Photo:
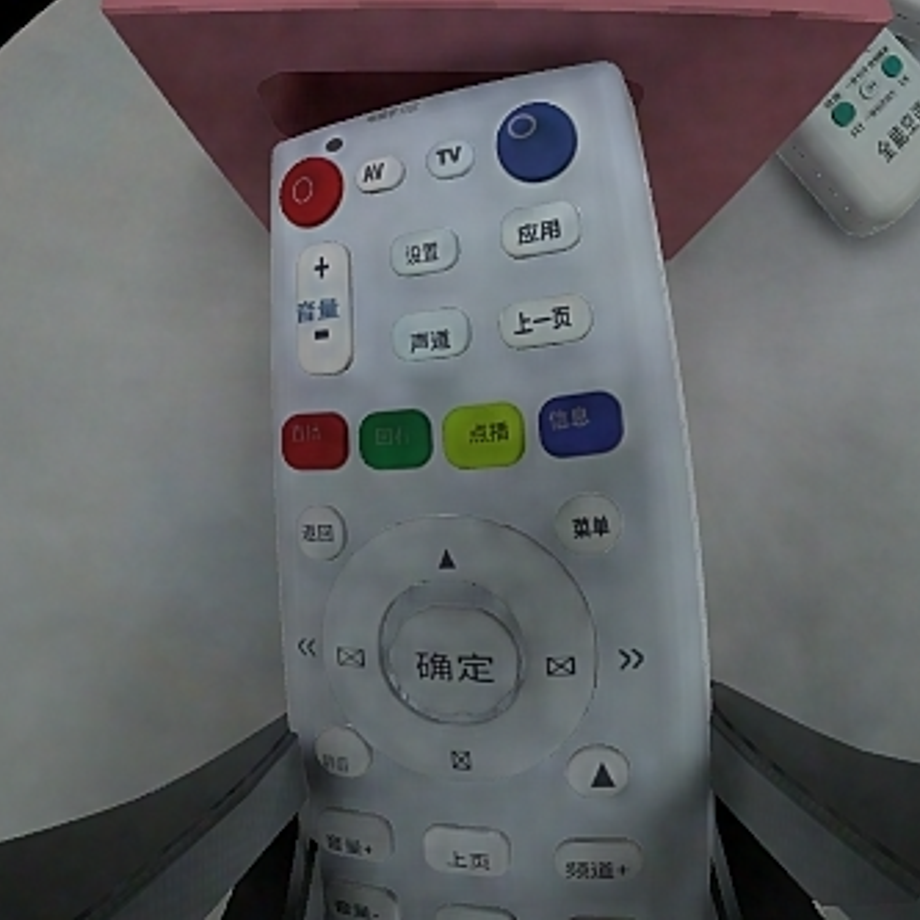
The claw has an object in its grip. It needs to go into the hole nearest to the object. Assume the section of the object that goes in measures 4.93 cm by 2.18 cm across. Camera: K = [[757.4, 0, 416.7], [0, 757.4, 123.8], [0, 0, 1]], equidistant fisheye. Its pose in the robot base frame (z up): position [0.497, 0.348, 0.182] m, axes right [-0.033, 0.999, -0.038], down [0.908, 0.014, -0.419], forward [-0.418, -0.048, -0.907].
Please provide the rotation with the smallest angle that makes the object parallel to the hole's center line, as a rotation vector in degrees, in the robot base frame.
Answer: [0, 1, -6]

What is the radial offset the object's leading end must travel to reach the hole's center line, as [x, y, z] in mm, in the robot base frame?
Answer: [0.0, 0.3, -2.9]

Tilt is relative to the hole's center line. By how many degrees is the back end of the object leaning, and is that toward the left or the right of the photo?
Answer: 6°, toward the right.

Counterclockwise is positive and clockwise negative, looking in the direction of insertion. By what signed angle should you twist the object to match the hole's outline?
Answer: -21°

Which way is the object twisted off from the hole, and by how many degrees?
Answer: Counterclockwise, 21°

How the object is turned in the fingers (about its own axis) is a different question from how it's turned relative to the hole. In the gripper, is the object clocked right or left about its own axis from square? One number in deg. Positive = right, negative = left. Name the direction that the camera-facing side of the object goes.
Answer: -18

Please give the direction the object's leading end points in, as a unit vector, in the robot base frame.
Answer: [-1.00, -0.10, -0.02]

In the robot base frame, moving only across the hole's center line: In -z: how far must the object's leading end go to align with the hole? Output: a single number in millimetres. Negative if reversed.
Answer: 2.9

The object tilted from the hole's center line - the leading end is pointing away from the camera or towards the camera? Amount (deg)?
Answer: away, 1 deg

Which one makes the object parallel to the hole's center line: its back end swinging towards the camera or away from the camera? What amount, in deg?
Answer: away, 1 deg
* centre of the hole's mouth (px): [450, 114]
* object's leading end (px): [448, 115]
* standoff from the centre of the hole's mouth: 1.6 mm
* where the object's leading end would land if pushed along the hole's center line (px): [448, 104]
